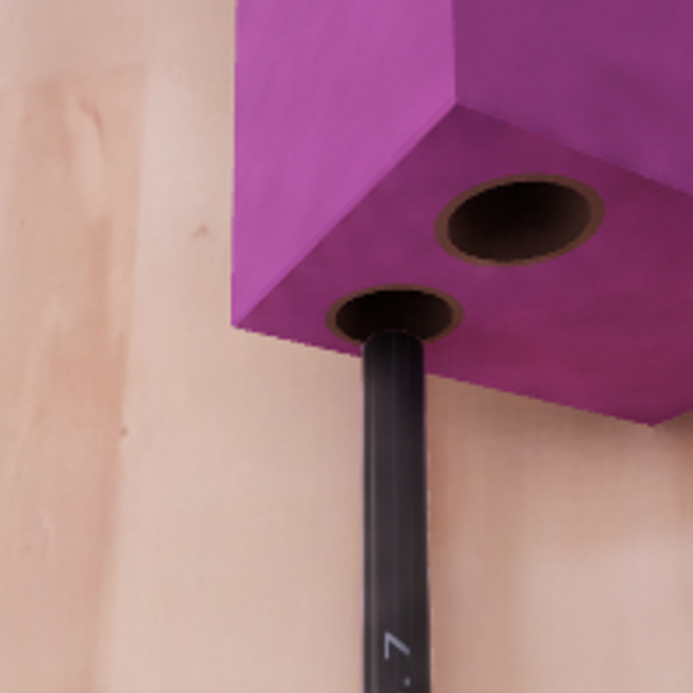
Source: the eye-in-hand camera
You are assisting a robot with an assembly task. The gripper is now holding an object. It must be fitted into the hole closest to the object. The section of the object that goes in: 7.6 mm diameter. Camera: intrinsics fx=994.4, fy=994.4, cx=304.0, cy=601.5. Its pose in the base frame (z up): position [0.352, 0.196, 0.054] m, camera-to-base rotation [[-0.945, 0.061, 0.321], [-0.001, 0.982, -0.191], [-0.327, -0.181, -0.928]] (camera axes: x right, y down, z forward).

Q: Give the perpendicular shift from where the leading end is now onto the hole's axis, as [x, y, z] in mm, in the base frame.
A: [-0.9, 0.0, 3.1]
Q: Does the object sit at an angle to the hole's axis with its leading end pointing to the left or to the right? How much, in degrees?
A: 0 degrees
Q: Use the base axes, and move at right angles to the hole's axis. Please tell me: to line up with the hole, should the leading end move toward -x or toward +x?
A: -x
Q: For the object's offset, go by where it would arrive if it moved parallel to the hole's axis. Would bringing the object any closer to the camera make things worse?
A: No
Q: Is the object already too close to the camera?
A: No
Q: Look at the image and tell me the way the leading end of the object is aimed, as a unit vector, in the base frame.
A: [-0.01, -1.00, 0.03]
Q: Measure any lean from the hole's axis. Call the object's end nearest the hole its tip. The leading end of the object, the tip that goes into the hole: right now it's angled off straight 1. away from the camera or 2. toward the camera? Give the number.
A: 2
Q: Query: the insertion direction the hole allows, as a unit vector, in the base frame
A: [0.00, -1.00, 0.00]
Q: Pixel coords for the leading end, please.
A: (392, 333)
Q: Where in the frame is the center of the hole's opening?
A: (394, 318)
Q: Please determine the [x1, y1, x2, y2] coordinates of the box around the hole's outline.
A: [335, 289, 453, 344]
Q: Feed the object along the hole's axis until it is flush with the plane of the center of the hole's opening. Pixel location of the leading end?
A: (392, 331)
